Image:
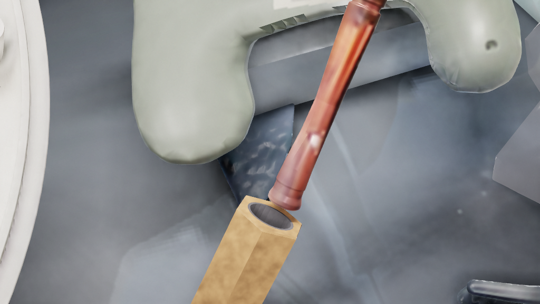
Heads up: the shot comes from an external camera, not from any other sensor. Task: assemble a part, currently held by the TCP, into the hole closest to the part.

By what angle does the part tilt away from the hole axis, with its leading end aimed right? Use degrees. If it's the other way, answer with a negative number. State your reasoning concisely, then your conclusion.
Leading end at [282, 204]
50 mm back along its center line: [339, 67]
If it were straight, that would be at [350, 71]
The difference has a component of 11.5 px left
At about 3.23 px/mm, that's 11.5 / 3.23 = 3.6 mm
Its rear end leans asin(3.6 / 50) = 4° that way, so its leading end points right
Answer: 4
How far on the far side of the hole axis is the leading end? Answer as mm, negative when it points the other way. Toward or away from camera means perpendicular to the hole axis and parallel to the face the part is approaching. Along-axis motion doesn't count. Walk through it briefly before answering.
Leading end at [282, 204], hole at [270, 215]
Gap along the axis ≈ 3.6 mm
Pushed straight in, it lands at [278, 213]
Its miss has a component of 5.3 px to the far side
Scale that way ≈ 1.21 px/mm
Offset = 5.3 / 1.21 = 4.4 mm
Answer: 4.4
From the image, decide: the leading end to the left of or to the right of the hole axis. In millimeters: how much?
right, 1.9 mm
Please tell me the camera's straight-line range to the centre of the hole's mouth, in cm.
22.6 cm
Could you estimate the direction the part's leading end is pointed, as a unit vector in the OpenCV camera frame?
[-0.35, 0.88, 0.32]
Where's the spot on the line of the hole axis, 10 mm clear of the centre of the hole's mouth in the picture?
[283, 190]
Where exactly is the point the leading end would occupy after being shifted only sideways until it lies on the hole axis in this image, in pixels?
[275, 206]
